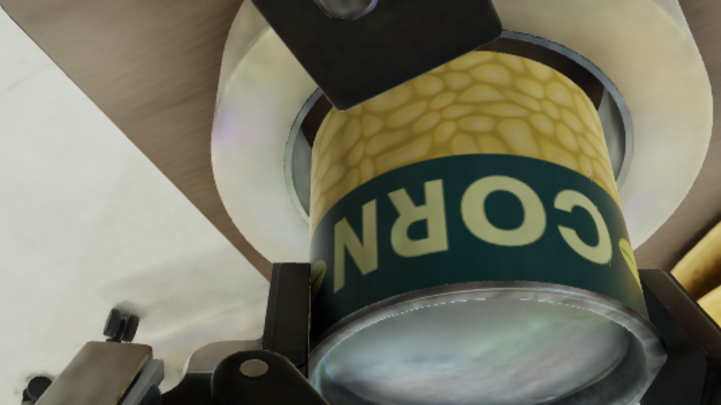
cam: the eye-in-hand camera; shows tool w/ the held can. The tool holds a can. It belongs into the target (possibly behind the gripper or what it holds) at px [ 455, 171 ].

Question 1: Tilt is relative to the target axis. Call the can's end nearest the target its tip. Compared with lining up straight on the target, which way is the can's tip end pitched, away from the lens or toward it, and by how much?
Toward the lens, 4°
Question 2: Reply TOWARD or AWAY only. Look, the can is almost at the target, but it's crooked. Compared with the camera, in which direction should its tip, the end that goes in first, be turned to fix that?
AWAY
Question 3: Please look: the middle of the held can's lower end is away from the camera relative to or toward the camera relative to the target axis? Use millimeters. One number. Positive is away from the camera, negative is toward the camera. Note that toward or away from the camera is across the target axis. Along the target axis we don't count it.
-7.9
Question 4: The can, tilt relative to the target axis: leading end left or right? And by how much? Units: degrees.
1° right
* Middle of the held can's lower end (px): (455, 159)
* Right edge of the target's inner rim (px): (626, 150)
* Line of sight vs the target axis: 45°
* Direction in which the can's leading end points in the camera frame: [0.00, -0.80, 0.59]
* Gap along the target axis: 4.1 mm
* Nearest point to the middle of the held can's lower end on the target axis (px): (457, 184)
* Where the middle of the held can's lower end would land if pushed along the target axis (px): (453, 147)
